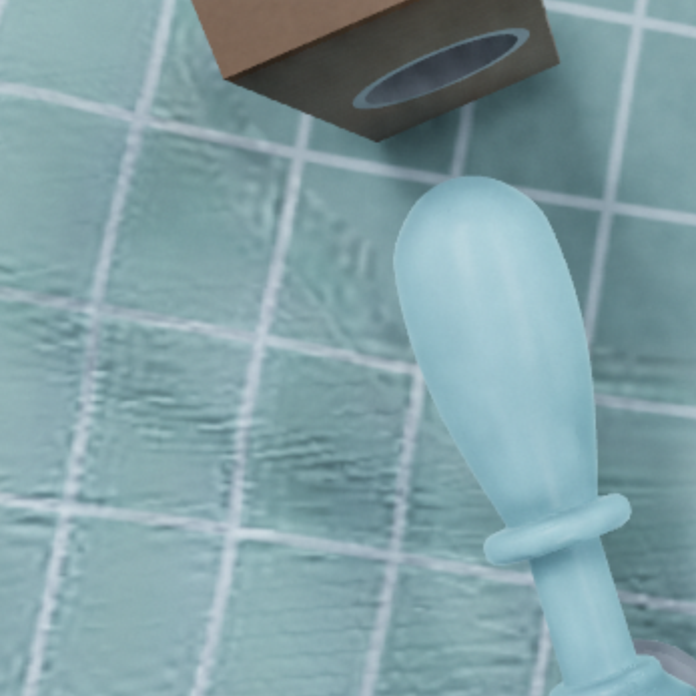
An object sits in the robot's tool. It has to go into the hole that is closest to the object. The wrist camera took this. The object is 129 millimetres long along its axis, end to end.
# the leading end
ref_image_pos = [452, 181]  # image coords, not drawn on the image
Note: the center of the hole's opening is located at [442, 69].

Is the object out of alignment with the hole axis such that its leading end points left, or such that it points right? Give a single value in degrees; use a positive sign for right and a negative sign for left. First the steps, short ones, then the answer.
Leading end at [452, 181]
50 mm back along its center line: [529, 437]
If it were straight, that would be at [555, 424]
The difference has a component of 27.8 px left
At about 5.46 px/mm, that's 27.8 / 5.46 = 5.1 mm
Its rear end leans asin(5.1 / 50) = 6° that way, so its leading end points right
Answer: 6
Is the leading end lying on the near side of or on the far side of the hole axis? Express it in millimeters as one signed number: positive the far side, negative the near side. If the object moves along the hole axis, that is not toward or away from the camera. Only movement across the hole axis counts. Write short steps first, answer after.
Leading end at [452, 181], hole at [442, 69]
Gap along the axis ≈ 22.5 mm
Pushed straight in, it lands at [407, 73]
Its miss has a component of 10.1 px to the near side
Scale that way ≈ 1.05 px/mm
Offset = 10.1 / 1.05 = 9.6 mm
Answer: -9.6
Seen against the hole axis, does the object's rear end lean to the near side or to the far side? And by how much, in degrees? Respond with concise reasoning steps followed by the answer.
If it were straight, the object would be seen about 84° from end-on
It's seen about 75° from end-on
Its rear end leans 84 - 75 = 9° to the near side, so its leading end points to the far side
Answer: 9° to the near side
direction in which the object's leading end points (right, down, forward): [-0.30, -0.93, 0.22]
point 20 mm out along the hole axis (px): [480, 161]
